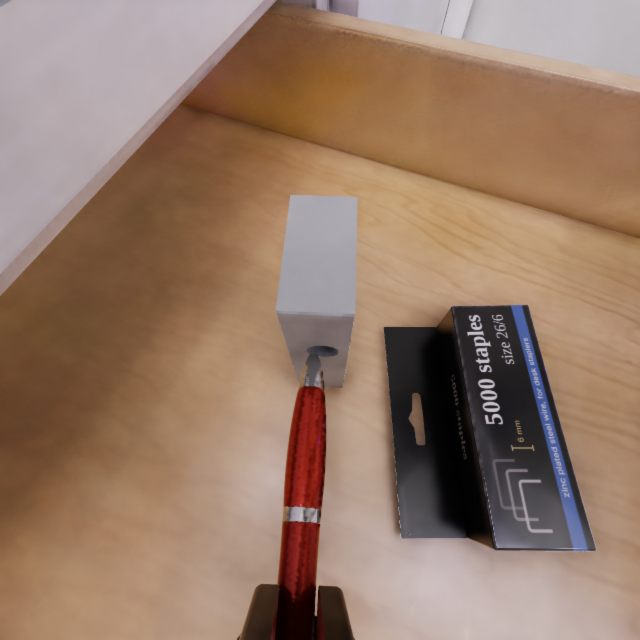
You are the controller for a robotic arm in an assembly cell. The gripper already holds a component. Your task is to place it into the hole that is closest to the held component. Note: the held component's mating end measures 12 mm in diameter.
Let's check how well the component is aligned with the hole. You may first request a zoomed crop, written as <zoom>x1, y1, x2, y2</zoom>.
<zoom>220, 280, 400, 460</zoom>
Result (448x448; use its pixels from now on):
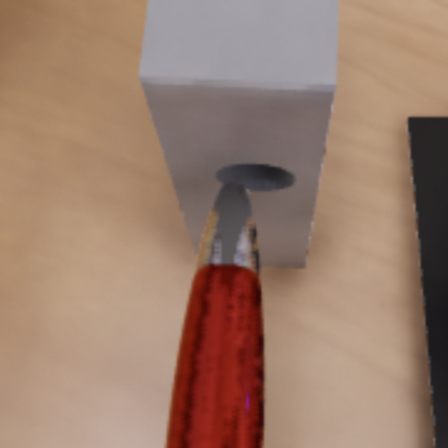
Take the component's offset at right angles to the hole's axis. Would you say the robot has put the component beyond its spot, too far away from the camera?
No
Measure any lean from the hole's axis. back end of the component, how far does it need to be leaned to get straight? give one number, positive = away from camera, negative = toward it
+9°
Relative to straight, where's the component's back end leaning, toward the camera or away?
It's leaning toward the camera.
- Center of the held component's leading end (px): (234, 186)
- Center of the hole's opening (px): (255, 178)
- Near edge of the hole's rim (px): (256, 163)
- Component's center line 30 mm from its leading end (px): (219, 380)
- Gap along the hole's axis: 2.7 mm
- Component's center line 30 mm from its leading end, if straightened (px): (219, 386)
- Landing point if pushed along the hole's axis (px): (235, 169)
